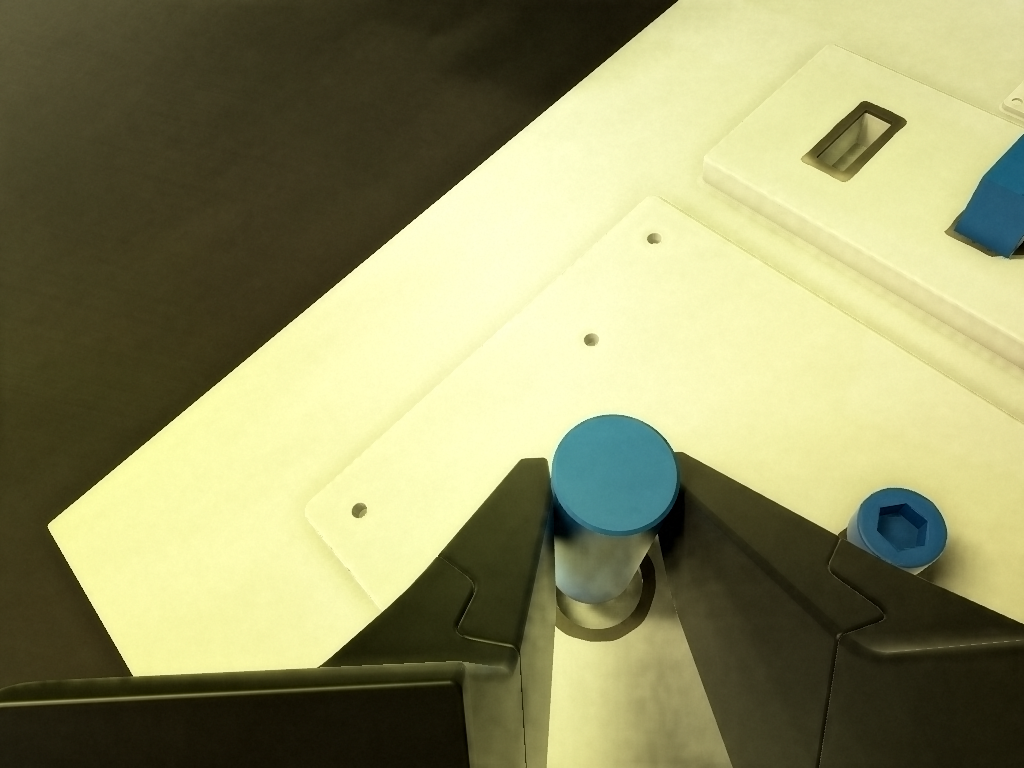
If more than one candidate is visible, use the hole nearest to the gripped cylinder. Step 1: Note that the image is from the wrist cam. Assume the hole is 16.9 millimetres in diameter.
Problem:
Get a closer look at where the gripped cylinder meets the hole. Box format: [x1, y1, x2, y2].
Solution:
[430, 470, 720, 760]
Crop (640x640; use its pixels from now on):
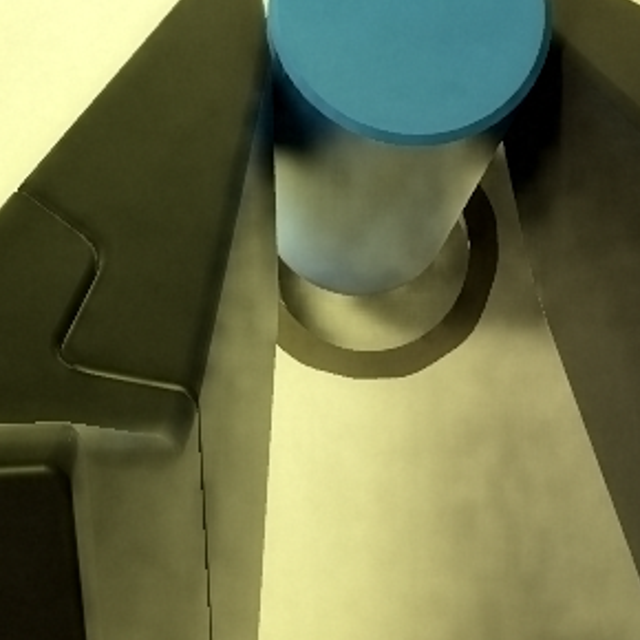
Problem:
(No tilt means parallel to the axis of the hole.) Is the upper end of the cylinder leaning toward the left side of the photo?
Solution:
No
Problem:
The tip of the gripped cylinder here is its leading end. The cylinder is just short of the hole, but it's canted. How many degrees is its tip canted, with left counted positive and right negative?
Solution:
+8°
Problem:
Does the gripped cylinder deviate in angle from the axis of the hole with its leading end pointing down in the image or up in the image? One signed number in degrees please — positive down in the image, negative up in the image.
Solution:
-1
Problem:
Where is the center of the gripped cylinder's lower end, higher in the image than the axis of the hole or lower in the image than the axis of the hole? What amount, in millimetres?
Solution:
3.2 mm higher
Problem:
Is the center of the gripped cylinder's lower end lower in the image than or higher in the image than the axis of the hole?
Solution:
Higher
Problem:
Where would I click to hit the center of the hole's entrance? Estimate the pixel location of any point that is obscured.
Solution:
(366, 245)
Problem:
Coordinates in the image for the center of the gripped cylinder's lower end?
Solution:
(354, 198)
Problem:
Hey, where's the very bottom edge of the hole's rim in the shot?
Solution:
(372, 351)
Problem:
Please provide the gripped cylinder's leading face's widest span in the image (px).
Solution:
196
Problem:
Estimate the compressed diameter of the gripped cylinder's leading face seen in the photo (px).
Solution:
187
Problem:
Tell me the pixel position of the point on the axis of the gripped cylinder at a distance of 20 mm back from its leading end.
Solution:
(372, 136)
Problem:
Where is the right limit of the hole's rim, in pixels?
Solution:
(469, 241)
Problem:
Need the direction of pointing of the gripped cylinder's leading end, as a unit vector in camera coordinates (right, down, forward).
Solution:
[0.03, 0.44, 0.90]
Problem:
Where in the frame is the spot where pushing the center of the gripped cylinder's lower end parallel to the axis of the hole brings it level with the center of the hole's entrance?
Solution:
(357, 207)
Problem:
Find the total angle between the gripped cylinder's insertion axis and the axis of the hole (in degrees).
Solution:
8
